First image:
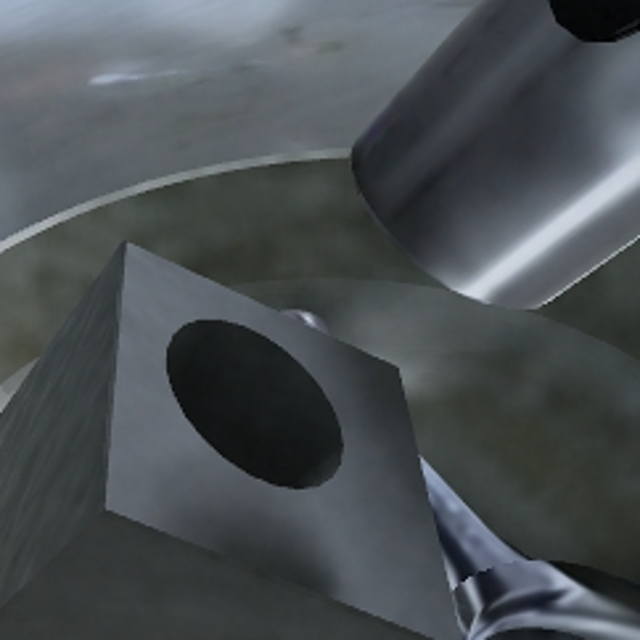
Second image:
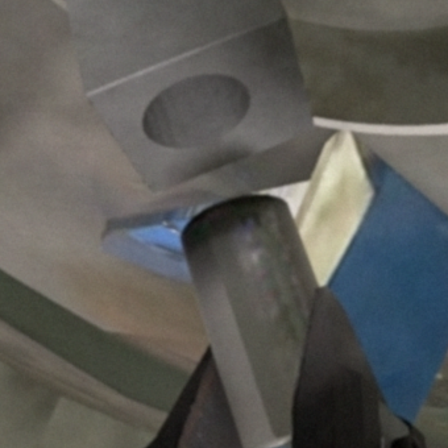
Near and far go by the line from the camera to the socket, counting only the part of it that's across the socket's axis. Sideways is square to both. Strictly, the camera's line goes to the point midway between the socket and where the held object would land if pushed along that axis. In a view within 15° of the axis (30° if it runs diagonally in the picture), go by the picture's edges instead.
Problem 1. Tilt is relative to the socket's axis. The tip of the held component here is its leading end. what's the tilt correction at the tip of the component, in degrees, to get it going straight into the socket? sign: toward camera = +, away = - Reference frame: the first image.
+4°
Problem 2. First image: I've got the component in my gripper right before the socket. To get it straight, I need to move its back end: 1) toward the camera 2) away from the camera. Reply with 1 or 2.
2
